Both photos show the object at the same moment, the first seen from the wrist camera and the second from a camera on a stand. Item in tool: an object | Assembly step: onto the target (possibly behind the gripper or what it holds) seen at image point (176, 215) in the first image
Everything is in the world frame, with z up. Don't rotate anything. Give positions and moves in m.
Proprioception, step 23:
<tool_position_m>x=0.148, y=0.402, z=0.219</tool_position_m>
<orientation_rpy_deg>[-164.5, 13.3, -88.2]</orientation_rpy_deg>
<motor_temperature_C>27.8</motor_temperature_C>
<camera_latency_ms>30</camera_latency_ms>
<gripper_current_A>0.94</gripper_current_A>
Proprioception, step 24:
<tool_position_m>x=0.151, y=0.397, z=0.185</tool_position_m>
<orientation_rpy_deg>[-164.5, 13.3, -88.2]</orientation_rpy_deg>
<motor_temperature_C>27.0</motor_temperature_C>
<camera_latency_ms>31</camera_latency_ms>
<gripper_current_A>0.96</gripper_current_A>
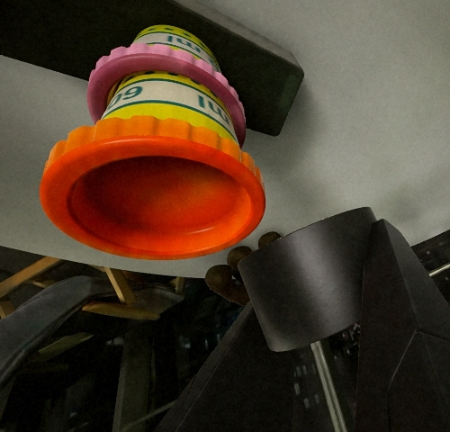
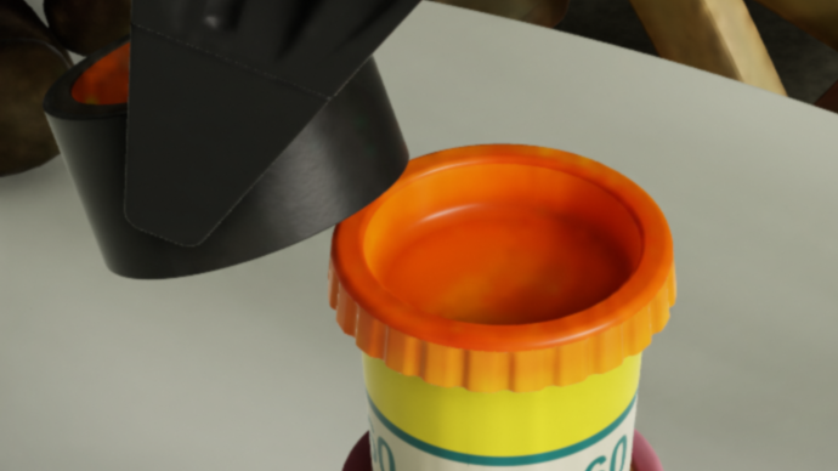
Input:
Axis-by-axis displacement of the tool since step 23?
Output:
x=0.003, y=-0.005, z=-0.034
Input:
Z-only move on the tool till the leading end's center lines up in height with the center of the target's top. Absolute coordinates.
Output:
x=0.151, y=0.397, z=0.173
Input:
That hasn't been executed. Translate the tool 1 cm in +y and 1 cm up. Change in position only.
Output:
x=0.000, y=0.010, z=0.010
